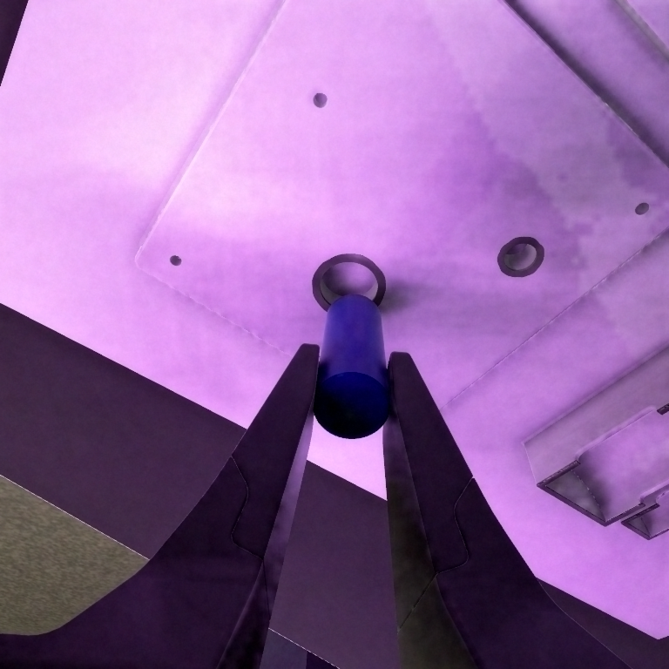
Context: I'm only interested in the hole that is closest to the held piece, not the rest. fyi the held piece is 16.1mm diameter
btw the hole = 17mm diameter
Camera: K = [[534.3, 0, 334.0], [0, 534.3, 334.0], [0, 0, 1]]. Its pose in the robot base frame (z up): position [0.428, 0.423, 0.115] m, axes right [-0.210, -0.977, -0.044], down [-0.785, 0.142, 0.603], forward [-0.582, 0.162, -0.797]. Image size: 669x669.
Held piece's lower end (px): [353, 319]
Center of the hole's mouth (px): [348, 287]
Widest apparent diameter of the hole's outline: 58 px
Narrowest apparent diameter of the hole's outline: 49 px
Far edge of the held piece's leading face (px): [352, 344]
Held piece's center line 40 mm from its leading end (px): [352, 385]
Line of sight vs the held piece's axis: 22 degrees
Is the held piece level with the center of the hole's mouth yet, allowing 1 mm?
No
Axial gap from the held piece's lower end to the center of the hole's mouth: 7.5 mm
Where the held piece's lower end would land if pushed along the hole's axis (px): [354, 305]
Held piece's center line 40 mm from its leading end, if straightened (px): [351, 420]
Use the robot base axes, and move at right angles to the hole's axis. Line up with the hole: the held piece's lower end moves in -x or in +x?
+x
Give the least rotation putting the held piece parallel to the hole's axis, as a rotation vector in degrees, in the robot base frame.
[-3, -14, 0]
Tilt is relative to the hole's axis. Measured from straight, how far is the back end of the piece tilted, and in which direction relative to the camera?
14°, toward the camera
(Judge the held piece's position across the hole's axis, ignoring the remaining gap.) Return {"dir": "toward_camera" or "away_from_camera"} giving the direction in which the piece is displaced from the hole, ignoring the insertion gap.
{"dir": "away_from_camera"}
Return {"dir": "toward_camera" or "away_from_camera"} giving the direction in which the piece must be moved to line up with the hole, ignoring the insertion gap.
{"dir": "toward_camera"}
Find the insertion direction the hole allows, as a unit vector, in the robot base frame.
[0.00, 0.00, -1.00]
